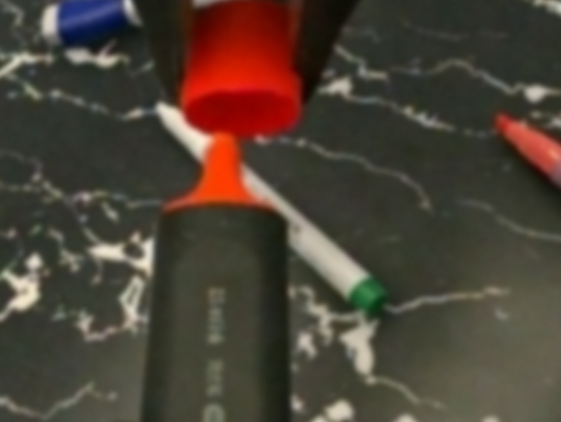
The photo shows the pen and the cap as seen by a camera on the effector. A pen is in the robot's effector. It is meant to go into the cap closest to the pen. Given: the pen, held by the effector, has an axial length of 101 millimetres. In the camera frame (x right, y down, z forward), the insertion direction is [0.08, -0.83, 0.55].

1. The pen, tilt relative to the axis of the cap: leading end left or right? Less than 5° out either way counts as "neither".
neither

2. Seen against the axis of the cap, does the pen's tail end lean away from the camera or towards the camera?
Towards

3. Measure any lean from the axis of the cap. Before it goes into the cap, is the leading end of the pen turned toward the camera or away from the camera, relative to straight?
away

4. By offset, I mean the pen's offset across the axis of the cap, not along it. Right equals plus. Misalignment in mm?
-3.6 mm

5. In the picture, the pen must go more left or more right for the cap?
More right

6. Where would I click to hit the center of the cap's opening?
x=240, y=114

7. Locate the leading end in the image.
x=223, y=132

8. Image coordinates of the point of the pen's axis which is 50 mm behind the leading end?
x=217, y=321

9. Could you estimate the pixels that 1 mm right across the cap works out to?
4.4

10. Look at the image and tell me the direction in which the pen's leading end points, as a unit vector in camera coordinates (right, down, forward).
[0.07, -0.80, 0.60]

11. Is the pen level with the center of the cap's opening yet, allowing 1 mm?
No

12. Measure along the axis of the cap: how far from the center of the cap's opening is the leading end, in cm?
0.57 cm

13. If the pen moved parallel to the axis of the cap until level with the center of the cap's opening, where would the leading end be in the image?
x=224, y=114
